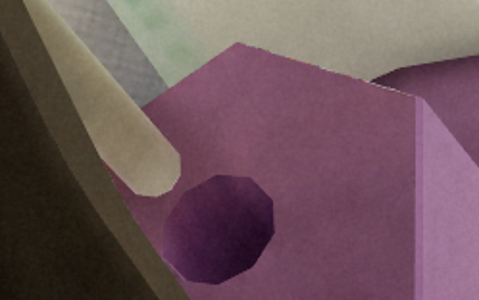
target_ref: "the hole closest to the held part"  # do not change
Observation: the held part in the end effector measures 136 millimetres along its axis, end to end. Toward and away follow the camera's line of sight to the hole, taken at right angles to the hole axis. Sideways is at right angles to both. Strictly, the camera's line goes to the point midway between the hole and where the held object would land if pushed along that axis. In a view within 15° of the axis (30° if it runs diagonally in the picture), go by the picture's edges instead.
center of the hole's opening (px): (217, 228)
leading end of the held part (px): (155, 172)
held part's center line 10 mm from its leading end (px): (107, 119)
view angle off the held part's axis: 34.8°
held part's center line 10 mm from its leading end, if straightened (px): (93, 109)
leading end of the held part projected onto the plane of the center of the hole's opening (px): (198, 215)
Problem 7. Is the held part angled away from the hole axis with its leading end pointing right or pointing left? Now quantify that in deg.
1.5° left
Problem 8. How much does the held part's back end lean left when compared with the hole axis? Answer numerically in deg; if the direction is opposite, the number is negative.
-1.5
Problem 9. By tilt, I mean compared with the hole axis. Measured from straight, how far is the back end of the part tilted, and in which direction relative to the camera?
10.7°, toward the camera
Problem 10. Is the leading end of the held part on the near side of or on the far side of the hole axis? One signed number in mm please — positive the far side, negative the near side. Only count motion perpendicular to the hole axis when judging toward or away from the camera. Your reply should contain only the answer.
+2.5
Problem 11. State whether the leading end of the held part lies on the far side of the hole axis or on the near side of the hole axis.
far side
